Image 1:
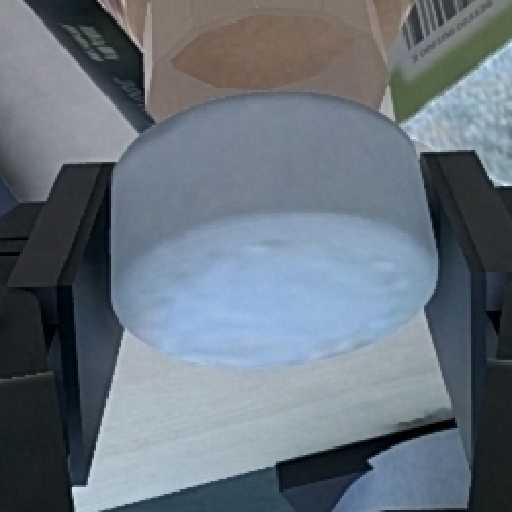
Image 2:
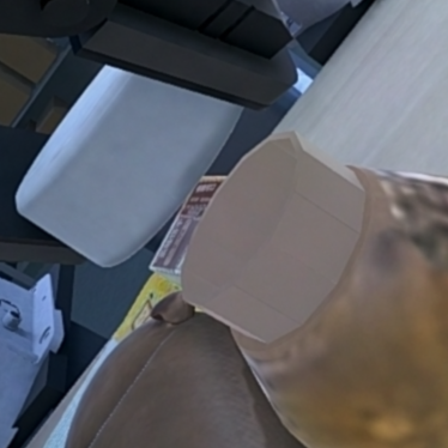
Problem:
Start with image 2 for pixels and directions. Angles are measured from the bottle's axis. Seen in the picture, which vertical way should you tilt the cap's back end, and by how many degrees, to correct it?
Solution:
Down, 4°
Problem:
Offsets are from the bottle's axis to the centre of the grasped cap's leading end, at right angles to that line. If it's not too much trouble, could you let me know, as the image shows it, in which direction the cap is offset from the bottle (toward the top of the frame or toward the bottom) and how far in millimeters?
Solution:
Toward the top of the frame, 1.4 mm
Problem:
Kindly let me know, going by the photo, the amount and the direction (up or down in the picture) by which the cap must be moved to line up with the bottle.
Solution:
Down, 1.4 mm
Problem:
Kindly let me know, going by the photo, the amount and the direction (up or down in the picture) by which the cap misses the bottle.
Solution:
Up, 1.4 mm
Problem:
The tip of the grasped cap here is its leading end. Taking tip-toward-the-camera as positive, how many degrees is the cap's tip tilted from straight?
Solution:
4 degrees
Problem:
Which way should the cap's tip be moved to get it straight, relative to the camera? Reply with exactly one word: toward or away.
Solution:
away
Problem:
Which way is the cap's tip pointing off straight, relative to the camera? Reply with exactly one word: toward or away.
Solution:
toward
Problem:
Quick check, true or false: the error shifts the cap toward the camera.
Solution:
True
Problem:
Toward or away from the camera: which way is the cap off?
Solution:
Toward the camera
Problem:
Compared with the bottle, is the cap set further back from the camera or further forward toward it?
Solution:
Further forward
